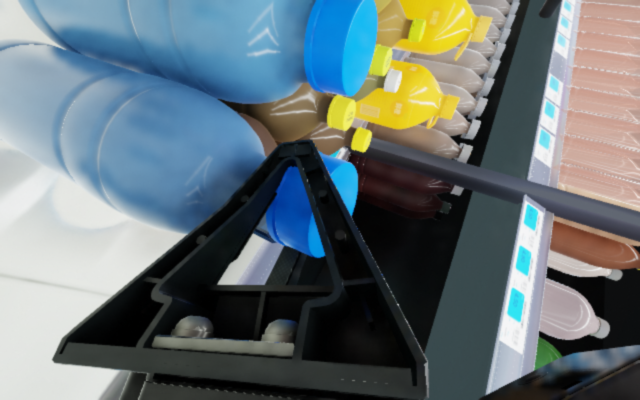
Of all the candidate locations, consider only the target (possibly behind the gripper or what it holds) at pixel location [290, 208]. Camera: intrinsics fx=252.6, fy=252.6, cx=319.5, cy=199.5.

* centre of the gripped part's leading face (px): [300, 197]
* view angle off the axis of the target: 66°
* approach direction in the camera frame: [-0.87, -0.36, 0.33]
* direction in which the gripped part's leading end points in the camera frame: [-0.84, -0.30, 0.44]
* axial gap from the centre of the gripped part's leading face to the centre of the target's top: 6 mm
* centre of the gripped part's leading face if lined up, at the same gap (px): [300, 212]
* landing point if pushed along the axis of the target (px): [289, 193]
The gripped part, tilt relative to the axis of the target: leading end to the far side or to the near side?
far side
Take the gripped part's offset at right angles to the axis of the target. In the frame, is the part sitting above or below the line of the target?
Above
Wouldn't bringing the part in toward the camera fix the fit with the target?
No
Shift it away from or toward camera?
Away
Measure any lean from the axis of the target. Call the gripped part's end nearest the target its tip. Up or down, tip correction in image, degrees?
Up 2°
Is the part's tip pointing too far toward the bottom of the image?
Yes
